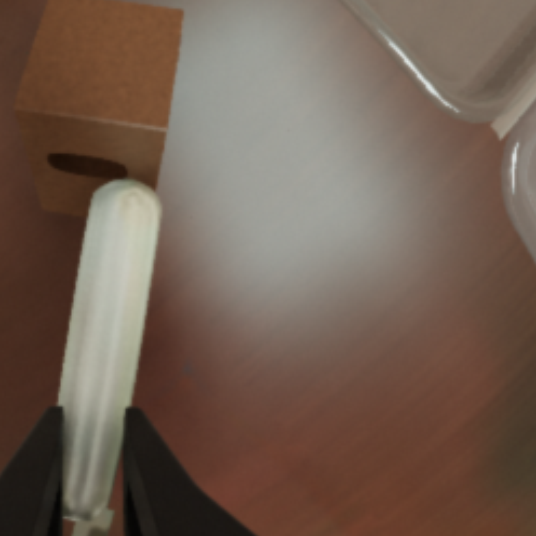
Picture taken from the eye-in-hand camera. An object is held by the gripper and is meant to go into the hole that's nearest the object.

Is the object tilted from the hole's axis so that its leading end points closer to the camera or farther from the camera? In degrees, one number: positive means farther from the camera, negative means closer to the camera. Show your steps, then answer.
If it were straight, the object would be seen about 65° from end-on
It's seen about 54° from end-on
Its rear end leans 65 - 54 = 11° closer to the camera, so its leading end points farther from the camera
Answer: 11
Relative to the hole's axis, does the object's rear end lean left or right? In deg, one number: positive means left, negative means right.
0
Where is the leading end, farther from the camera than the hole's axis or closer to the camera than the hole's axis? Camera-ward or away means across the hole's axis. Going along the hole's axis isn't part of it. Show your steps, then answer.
Leading end at [130, 182], hole at [87, 166]
Gap along the axis ≈ 1.3 mm
Pushed straight in, it lands at [131, 178]
Its miss has a component of 3.2 px farther from the camera
Scale that way ≈ 1.74 px/mm
Offset = 3.2 / 1.74 = 1.8 mm
Answer: farther
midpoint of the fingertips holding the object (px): [93, 429]
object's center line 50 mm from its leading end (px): [97, 374]
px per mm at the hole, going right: 4.0
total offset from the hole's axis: 11.6 mm
